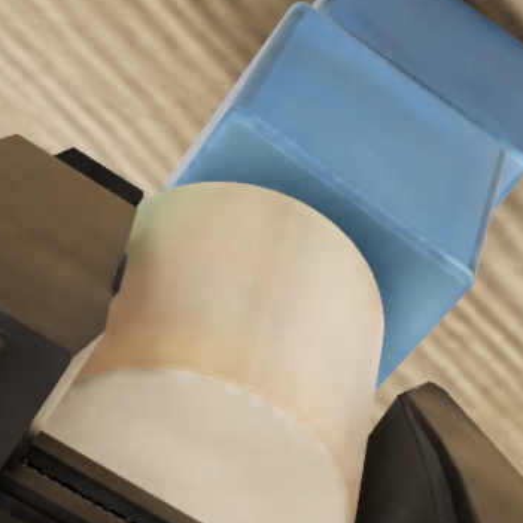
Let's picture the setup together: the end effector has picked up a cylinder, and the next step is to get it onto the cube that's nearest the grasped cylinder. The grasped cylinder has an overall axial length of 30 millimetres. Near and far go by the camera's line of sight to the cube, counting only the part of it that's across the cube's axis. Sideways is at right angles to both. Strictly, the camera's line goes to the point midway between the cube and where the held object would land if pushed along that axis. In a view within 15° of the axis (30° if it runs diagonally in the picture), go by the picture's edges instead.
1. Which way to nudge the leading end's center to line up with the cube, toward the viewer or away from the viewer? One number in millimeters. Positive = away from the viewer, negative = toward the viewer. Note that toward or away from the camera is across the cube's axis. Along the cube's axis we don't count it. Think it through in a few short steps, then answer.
Leading end at (233, 313), cube at (277, 291)
Gap along the axis ≈ 9.1 mm
Pushed straight on, it lands at (256, 266)
Its miss has a component of 13.8 px toward the viewer
Scale that way ≈ 8.4 px/mm
Offset = 13.8 / 8.4 = 1.6 mm
=> 1.6

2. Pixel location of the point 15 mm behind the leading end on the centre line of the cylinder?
(205, 406)

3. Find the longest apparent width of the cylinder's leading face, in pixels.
303 px

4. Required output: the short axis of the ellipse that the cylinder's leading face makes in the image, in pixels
249 px

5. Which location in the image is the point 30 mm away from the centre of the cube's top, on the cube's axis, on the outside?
(197, 467)

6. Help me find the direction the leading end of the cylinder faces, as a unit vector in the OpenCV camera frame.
[0.13, -0.57, 0.81]

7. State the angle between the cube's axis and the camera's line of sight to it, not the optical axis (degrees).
33°

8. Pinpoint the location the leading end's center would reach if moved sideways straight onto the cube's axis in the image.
(255, 339)

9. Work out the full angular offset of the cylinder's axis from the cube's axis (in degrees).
5°
